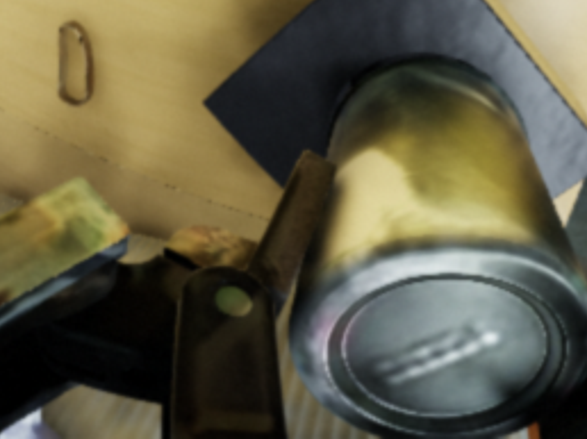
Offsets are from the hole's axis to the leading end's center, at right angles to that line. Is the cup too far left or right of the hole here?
right
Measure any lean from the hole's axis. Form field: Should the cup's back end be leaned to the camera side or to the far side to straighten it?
The back end should be leaned 9° to the far side.
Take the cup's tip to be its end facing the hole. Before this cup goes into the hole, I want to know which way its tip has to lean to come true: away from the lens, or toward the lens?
Toward the lens
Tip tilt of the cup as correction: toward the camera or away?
As correction, the tip should be tilted 9° toward the camera.
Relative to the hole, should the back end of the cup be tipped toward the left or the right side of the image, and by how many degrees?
Toward the left side, 4 degrees
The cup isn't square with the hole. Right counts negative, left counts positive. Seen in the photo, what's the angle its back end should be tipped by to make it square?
4°
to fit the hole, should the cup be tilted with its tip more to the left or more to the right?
right
